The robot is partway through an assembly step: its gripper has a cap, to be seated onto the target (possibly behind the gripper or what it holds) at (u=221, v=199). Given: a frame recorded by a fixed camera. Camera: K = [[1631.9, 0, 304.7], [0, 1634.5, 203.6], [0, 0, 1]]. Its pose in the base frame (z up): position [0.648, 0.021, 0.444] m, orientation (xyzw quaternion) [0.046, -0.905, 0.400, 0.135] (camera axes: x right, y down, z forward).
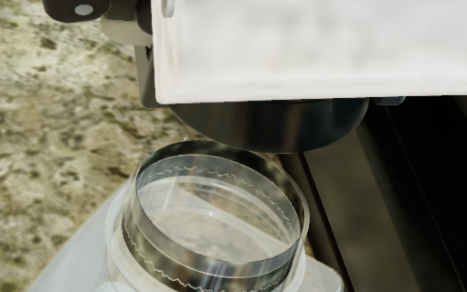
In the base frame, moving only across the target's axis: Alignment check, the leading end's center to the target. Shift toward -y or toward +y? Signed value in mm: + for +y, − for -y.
7.1
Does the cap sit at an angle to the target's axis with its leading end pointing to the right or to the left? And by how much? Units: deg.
8° right
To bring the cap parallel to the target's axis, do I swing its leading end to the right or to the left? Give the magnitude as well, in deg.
8° left
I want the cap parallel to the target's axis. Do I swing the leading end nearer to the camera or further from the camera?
nearer
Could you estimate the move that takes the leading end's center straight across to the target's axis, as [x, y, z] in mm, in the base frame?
[1.7, 7.1, 0.0]
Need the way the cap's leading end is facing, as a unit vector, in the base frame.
[-0.14, 0.00, -0.99]
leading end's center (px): (262, 83)
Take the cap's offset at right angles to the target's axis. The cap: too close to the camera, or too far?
Too far
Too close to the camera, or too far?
Too far.
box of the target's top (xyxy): [130, 136, 310, 266]
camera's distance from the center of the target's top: 43.1 cm
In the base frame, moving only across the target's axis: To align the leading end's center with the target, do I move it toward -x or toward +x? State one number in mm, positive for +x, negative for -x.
1.7
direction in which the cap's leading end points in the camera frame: [-0.15, 0.73, 0.67]
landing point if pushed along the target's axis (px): (228, 182)
